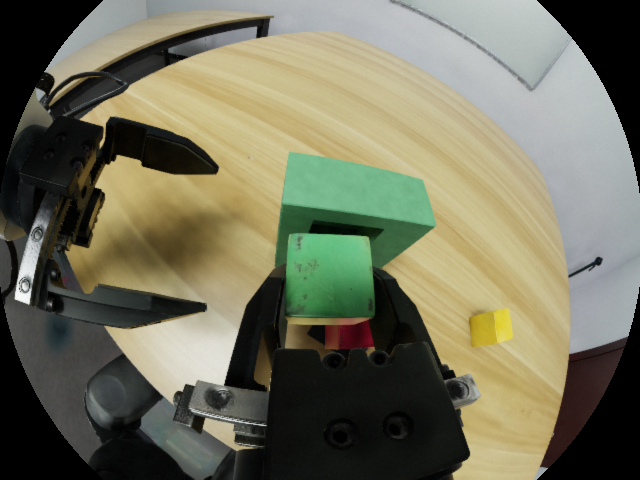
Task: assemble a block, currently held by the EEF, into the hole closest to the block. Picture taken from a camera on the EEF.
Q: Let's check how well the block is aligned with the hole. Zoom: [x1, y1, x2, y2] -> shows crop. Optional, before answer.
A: [210, 100, 480, 370]
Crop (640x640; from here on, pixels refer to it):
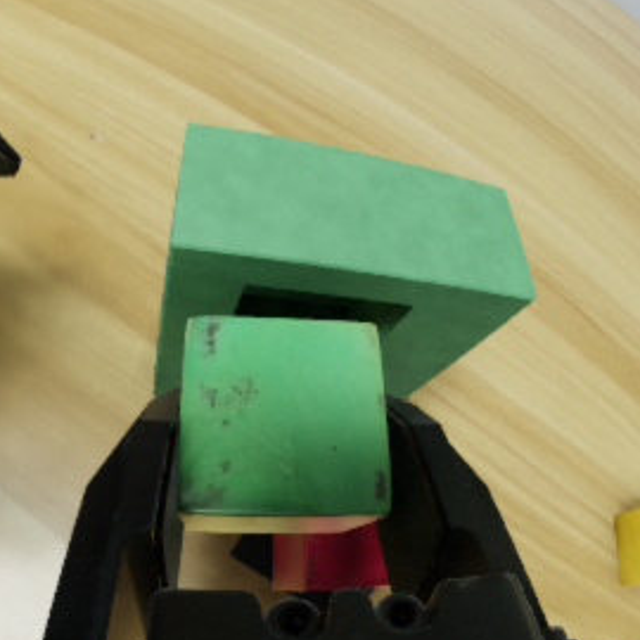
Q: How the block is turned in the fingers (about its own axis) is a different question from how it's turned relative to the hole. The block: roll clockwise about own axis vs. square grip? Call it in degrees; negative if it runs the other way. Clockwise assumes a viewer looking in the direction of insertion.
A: 2
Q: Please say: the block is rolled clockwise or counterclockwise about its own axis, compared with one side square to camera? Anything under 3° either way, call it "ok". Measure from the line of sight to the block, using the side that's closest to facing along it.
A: clockwise
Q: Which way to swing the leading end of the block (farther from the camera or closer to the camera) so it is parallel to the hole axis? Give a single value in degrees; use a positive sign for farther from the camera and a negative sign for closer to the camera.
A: 0
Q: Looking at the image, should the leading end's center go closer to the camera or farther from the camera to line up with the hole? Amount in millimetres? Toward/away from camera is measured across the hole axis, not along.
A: 17.9 mm farther
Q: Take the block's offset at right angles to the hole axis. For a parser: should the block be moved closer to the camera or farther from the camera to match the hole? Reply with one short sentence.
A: It should be moved farther from the camera.
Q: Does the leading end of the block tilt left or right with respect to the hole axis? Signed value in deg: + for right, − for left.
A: 0
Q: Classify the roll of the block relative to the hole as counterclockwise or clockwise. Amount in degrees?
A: 8° counterclockwise
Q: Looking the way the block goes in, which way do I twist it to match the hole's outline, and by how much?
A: Clockwise, 8°
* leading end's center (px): [273, 356]
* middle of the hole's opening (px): [308, 334]
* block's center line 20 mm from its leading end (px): [274, 439]
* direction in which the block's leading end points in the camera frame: [0.00, -0.90, 0.44]
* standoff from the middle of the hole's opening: 14.2 mm
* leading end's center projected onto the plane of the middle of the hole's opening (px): [273, 303]
